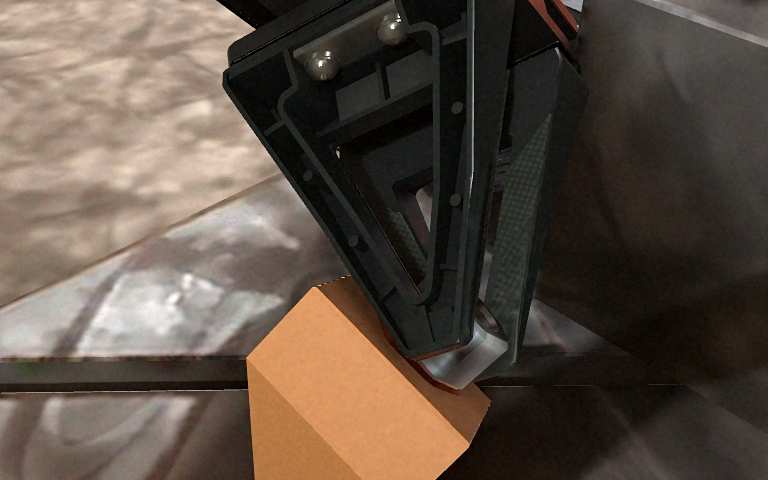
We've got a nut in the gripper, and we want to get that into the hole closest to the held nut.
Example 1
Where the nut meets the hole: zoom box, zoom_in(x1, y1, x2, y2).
zoom_in(310, 290, 490, 470)
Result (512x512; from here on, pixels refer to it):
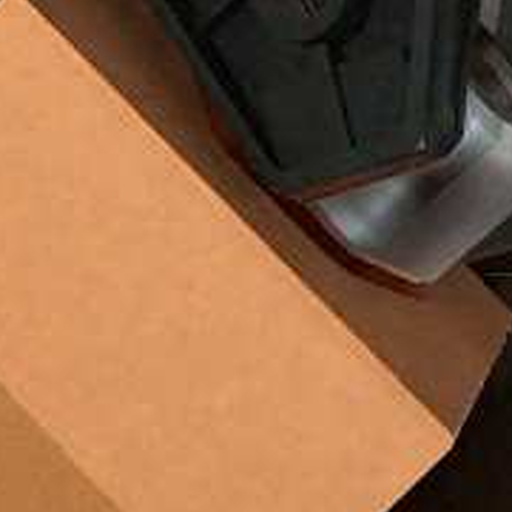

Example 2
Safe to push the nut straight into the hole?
Not yet. Tilt the nut's back end 3 degrees left, pivoting on its leading end. Then guide it straight in.
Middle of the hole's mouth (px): (309, 182)
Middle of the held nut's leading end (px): (322, 176)
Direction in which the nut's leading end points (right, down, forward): [-0.70, 0.67, 0.23]
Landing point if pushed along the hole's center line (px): (312, 186)
